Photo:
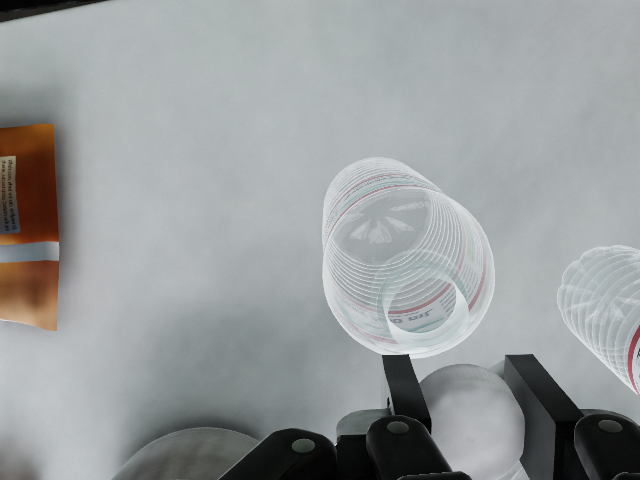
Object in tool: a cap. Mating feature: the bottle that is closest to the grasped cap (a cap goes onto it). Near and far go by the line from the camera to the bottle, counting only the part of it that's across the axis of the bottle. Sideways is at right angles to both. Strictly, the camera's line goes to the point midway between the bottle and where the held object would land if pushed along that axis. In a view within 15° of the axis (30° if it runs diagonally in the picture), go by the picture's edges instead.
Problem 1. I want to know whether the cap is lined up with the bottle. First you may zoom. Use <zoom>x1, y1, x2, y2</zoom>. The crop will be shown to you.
<zoom>270, 130, 600, 460</zoom>
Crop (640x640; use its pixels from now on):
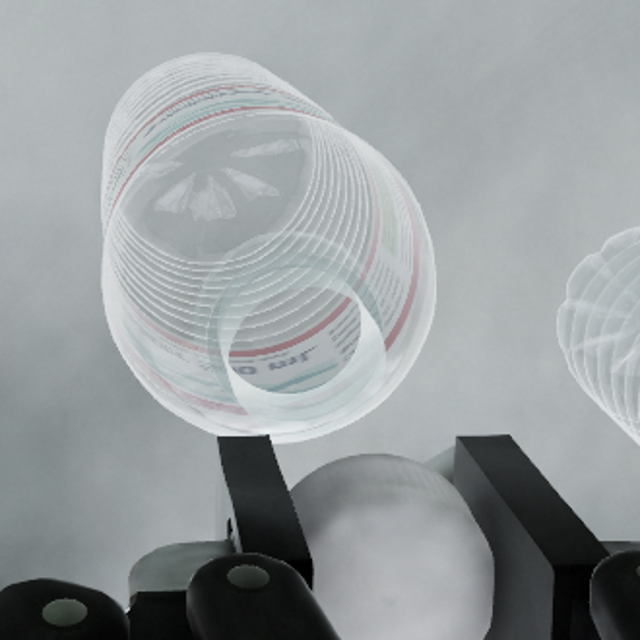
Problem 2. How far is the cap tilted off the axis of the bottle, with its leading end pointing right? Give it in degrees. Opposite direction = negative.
0.2
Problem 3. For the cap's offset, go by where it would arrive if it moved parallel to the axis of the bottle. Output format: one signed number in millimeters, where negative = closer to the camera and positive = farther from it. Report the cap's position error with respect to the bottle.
15.3
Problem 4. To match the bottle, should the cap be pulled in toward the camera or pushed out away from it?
Pulled in
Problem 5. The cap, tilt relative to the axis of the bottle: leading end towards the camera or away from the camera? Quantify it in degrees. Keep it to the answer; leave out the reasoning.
Away, 1.0°
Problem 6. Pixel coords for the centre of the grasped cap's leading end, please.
(370, 552)
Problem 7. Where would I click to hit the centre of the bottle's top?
(295, 339)
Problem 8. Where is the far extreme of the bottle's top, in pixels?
(330, 414)
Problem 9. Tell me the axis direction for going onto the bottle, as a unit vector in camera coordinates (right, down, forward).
[0.00, -0.22, 0.98]
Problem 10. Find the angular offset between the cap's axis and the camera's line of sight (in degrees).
29.8°
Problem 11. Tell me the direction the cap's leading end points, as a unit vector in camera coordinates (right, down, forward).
[0.01, -0.21, 0.98]
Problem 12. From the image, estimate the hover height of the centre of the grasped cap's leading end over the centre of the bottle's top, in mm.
40.8 mm
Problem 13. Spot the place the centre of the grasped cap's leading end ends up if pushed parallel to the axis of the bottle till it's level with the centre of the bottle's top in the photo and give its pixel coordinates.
(315, 428)
